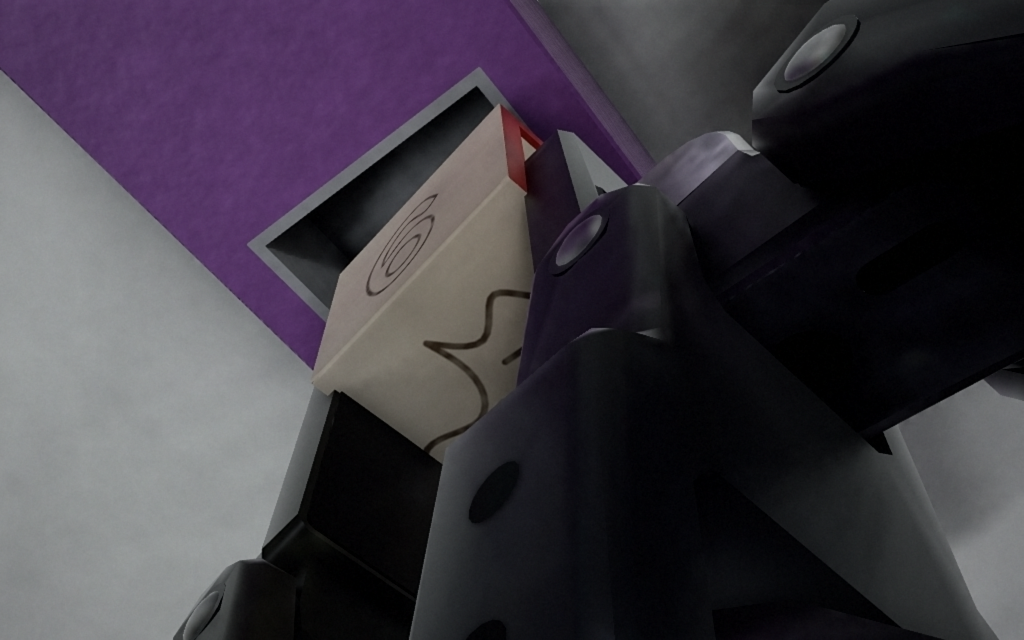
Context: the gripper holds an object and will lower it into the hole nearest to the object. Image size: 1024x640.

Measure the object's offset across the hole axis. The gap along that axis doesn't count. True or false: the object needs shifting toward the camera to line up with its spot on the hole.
False

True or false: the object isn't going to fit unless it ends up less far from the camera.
False

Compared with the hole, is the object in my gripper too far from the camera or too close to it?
It's too close to the camera.

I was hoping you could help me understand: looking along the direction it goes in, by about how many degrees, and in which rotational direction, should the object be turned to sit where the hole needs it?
10° clockwise

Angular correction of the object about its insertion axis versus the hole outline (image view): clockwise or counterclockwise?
clockwise

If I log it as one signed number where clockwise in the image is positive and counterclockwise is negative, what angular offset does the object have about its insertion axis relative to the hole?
-10°

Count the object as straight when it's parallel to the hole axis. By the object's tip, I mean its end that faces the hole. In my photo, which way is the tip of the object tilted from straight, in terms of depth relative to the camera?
Away from the camera

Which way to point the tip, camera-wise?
Toward the camera.

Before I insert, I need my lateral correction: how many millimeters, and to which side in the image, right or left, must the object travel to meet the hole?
6.7 mm, left

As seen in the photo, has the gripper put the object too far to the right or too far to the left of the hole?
It has put it too far to the right.

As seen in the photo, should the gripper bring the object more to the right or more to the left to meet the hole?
It should bring it more to the left.
